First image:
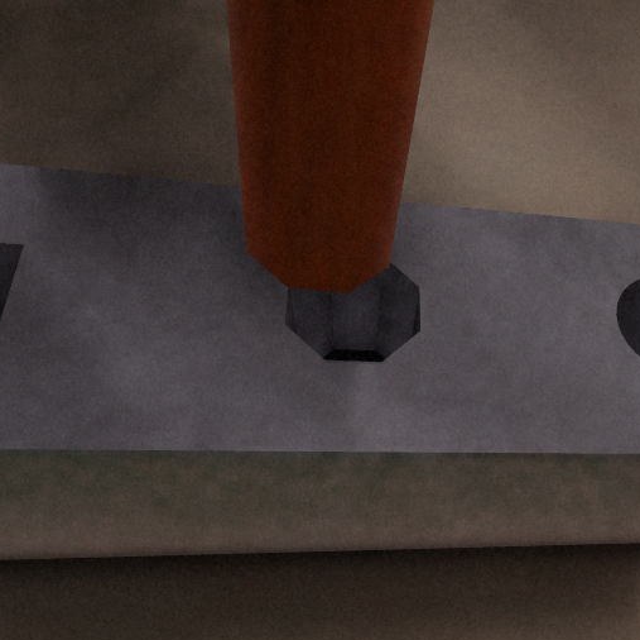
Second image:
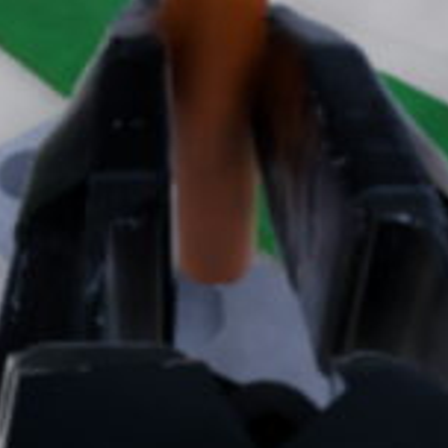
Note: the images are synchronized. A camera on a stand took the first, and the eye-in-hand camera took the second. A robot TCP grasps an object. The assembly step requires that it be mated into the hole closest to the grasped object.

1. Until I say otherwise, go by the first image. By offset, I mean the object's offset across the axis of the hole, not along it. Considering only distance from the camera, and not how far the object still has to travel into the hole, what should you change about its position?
Move it farther from the camera

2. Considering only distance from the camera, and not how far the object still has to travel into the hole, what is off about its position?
It is too close to the camera

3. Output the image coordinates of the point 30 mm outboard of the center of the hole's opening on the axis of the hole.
(356, 128)

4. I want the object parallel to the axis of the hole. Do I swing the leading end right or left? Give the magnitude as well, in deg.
4° right

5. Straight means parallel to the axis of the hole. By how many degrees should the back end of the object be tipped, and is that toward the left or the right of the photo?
4°, toward the left.

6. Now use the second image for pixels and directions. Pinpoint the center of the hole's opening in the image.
(178, 305)

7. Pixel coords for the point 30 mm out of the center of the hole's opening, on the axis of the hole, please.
(194, 192)

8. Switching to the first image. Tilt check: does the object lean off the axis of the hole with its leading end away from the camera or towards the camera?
Towards

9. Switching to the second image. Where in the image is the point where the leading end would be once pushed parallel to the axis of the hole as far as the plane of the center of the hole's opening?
(203, 309)

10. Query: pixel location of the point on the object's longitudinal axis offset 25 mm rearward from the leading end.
(213, 148)

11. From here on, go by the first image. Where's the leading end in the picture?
(320, 241)

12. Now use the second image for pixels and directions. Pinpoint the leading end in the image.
(212, 250)

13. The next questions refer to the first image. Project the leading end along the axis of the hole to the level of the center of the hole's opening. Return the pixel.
(325, 321)

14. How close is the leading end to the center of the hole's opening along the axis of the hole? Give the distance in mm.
16.5 mm

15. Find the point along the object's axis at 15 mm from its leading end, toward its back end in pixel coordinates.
(326, 125)

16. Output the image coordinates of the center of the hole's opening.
(354, 304)
